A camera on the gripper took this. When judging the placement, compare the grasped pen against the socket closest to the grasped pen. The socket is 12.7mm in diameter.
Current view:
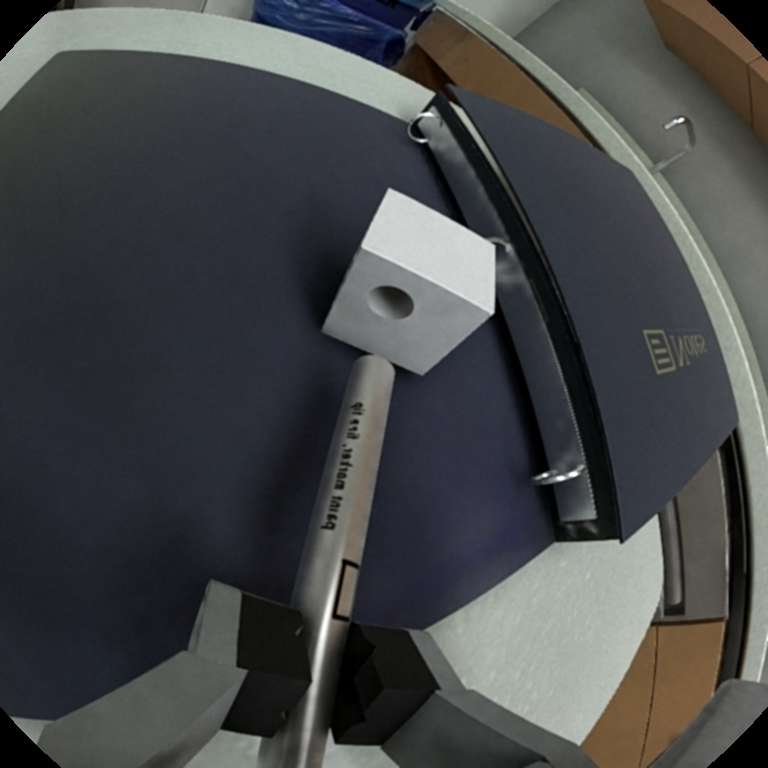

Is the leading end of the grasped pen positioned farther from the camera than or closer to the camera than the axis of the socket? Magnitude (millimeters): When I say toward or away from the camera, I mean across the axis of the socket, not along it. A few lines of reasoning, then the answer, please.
Leading end at (374, 368), socket at (390, 303)
Gap along the axis ≈ 16.2 mm
Pushed straight in, it lands at (387, 321)
Its miss has a component of 17.9 px farther from the camera
Scale that way ≈ 2.4 px/mm
Offset = 17.9 / 2.4 = 7.5 mm
Answer: 7.5 mm farther

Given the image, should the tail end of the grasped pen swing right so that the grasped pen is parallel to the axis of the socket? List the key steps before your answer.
Leading end at (374, 368)
50 mm back along its center line: (329, 567)
If it were straight, that would be at (318, 568)
The difference has a component of 9.6 px right
At about 5.21 px/mm, that's 9.6 / 5.21 = 1.8 mm
Its tail end leans asin(1.8 / 50) = 2° that way, so its leading end points left
Answer: no

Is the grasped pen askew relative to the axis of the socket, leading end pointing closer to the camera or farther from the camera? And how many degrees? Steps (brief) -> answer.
If it were straight, the grasped pen would be seen about 58° from end-on
It's seen about 46° from end-on
Its tail end leans 58 - 46 = 12° closer to the camera, so its leading end points farther from the camera
Answer: 12° farther
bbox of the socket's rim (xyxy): [367, 285, 414, 319]
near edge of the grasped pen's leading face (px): (378, 353)
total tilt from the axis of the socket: 13°
